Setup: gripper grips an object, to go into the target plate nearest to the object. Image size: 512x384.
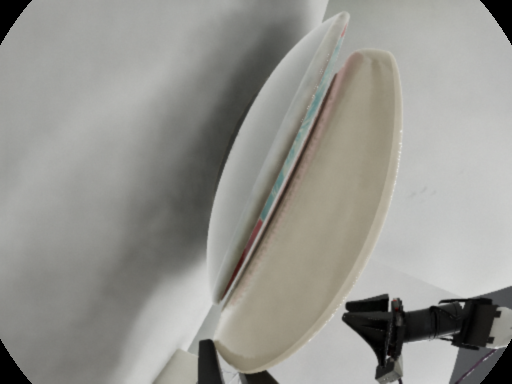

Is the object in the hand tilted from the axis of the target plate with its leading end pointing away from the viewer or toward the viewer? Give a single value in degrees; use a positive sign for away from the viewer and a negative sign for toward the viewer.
0
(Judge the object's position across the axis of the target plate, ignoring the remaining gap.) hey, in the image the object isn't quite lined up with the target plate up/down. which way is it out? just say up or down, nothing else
down
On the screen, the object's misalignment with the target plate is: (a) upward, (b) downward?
(b) downward
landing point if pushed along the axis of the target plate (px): (276, 191)
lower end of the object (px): (279, 193)
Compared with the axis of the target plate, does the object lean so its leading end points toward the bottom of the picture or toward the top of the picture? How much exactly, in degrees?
0°
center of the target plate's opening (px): (290, 162)
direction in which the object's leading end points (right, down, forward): [-0.89, -0.43, 0.11]
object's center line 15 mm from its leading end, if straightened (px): (299, 203)
